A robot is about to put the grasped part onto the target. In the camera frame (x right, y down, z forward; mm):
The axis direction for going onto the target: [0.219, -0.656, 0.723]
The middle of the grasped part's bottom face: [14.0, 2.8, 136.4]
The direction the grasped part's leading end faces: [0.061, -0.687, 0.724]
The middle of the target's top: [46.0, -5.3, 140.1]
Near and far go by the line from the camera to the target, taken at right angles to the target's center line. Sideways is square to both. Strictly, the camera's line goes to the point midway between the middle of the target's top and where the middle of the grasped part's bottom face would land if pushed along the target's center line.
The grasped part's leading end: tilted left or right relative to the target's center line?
Left
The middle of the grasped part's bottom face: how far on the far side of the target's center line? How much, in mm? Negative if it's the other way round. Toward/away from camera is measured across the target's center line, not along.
1
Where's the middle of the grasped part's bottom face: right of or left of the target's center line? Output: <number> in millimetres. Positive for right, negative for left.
-30
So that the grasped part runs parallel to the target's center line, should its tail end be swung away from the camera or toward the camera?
Toward
